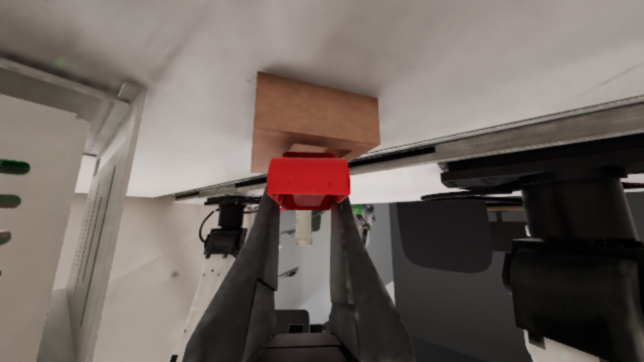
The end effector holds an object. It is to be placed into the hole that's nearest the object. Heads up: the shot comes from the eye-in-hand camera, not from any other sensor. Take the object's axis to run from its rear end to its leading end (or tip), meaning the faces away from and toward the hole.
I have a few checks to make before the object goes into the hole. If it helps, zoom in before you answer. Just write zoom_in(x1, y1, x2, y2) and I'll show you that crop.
zoom_in(190, 0, 410, 220)
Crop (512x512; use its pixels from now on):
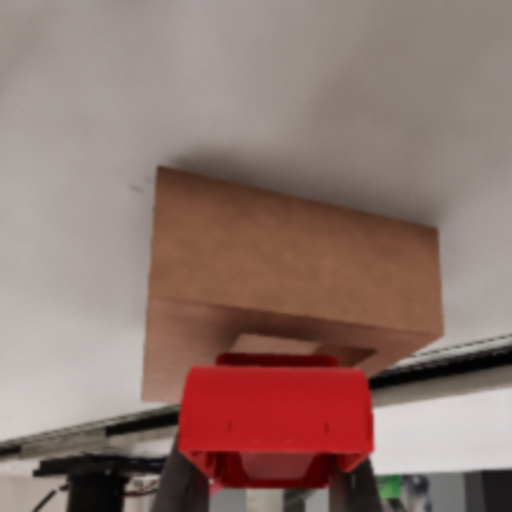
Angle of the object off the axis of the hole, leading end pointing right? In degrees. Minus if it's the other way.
0
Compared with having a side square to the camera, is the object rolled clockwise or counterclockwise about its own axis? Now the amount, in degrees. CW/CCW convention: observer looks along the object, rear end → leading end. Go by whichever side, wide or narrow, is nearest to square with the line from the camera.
0 degrees
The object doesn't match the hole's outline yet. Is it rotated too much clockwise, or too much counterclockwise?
It's rotated too much counterclockwise.
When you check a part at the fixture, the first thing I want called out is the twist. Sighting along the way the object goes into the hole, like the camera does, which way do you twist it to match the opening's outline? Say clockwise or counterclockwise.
clockwise
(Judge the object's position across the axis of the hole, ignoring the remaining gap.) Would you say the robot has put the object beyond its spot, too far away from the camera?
No
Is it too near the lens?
Yes
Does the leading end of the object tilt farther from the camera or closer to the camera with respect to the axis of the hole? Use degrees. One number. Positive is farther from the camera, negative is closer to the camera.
3
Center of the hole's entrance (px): x=276, y=376
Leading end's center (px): x=277, y=374
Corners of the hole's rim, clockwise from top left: x=241, y=333, x=379, y=350, x=298, y=403, x=202, y=395
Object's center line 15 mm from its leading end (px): x=276, y=436
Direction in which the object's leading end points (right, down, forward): [-0.01, -0.97, 0.23]
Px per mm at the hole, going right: 3.4
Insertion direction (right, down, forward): [0.00, -0.98, 0.18]
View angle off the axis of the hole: 74 degrees
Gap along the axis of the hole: 7 mm
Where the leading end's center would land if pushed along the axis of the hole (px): x=277, y=345
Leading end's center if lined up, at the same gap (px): x=276, y=400
